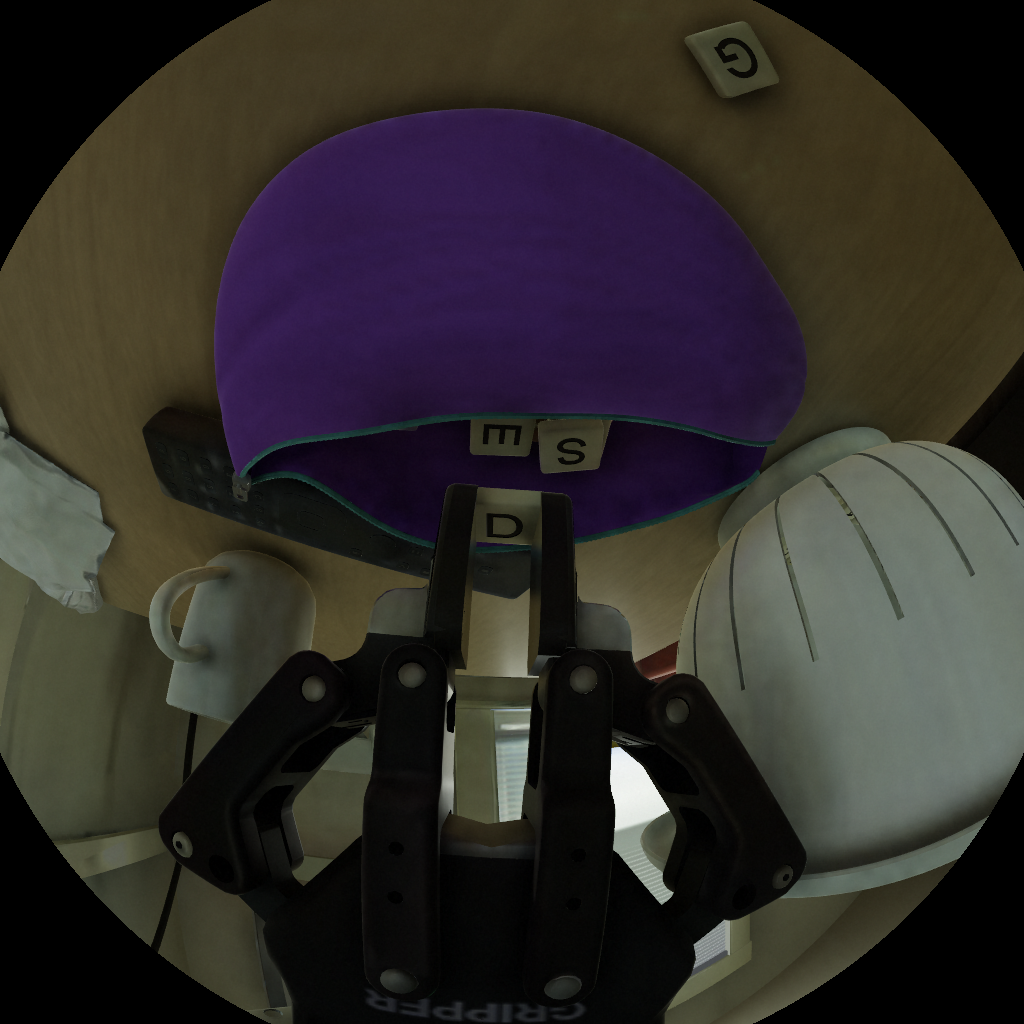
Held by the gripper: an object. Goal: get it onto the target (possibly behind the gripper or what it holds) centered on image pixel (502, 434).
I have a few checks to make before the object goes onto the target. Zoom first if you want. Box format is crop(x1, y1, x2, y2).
crop(410, 380, 610, 580)
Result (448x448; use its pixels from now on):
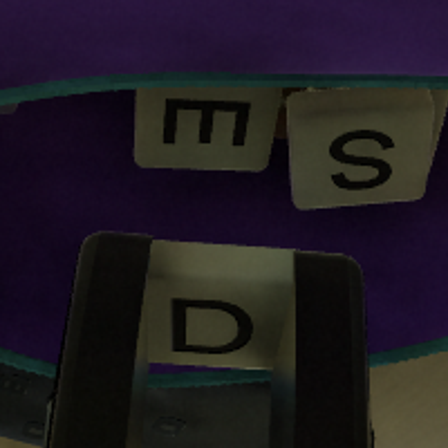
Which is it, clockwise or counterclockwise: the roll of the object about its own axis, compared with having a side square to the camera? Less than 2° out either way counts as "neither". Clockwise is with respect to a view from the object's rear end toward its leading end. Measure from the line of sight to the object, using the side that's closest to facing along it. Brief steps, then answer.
Across its leading end, its midline runs from [132, 286] to [297, 297]
Square to the camera, that would run from [132, 287] to [298, 297]
So it's rolled about 1° clockwise
Answer: neither
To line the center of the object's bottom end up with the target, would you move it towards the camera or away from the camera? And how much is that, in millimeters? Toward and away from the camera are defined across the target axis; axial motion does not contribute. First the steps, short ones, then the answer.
Leading end at [215, 292], target at [206, 122]
Gap along the axis ≈ 26.6 mm
Pushed straight on, it lands at [208, 131]
Its miss has a component of 8.7 px away from the camera
Scale that way ≈ 5.52 px/mm
Offset = 8.7 / 5.52 = 1.6 mm
Answer: 1.6 mm towards
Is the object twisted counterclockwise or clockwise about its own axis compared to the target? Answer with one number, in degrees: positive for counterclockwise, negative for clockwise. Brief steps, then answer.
Across its leading end, its midline runs from [132, 286] to [297, 297]
Matched to the target, that would run from [132, 284] to [297, 299]
So it's rolled about 2° counterclockwise
Answer: 2
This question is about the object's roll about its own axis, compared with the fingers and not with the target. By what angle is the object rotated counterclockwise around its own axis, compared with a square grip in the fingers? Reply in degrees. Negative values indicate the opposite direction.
1
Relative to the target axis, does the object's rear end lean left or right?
left
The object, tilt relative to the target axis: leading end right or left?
right
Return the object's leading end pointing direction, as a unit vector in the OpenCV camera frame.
[0.04, -0.82, 0.57]
